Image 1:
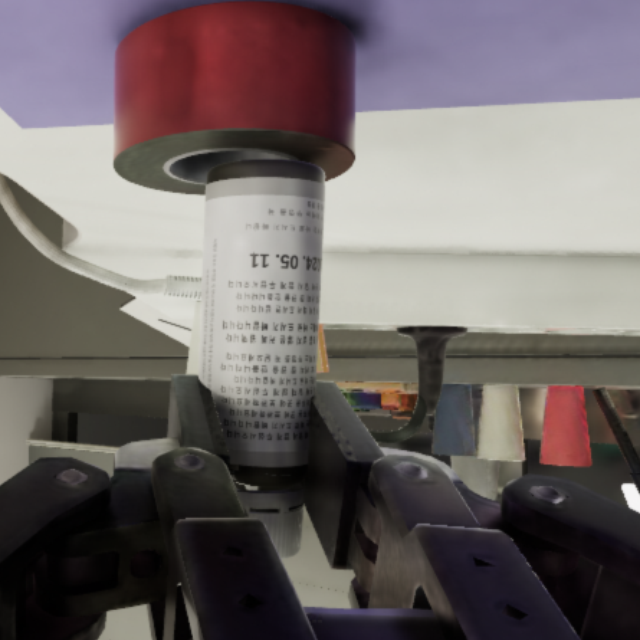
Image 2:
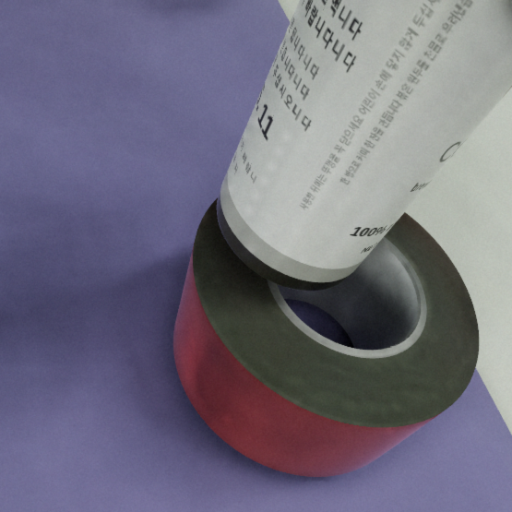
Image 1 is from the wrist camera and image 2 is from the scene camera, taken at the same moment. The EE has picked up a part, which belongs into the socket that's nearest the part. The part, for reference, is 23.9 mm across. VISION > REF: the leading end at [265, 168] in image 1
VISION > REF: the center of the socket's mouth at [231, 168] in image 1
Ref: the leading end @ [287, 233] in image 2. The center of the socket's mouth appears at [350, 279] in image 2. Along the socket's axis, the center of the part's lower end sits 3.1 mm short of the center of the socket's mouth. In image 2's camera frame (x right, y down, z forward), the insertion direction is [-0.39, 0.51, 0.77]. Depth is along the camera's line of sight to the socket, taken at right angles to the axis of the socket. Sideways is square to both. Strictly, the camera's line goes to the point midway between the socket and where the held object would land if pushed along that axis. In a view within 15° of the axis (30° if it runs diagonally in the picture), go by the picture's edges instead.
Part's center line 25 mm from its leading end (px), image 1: [259, 291]
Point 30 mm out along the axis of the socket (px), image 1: [228, 305]
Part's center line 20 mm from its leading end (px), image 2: [349, 133]
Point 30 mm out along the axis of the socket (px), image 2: [454, 132]
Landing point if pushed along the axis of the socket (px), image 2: [281, 246]
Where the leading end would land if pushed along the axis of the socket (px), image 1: [265, 153]
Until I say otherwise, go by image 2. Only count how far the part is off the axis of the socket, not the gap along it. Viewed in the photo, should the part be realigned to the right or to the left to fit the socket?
Right
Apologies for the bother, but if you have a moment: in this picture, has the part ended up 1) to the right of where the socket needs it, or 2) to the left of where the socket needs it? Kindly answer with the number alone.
2
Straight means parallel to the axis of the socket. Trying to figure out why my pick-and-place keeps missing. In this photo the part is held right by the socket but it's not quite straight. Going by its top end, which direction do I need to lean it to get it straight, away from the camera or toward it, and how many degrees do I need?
Toward the camera, 2°
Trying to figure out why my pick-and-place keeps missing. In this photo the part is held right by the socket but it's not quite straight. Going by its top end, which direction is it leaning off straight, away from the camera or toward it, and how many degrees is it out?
Away from the camera, 2°
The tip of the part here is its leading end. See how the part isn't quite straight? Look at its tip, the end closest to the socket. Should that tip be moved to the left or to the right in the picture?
Right
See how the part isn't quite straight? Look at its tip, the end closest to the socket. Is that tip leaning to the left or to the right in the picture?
Left
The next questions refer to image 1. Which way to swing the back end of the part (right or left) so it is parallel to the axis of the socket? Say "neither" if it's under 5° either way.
neither
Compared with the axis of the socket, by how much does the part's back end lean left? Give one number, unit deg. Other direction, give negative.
1
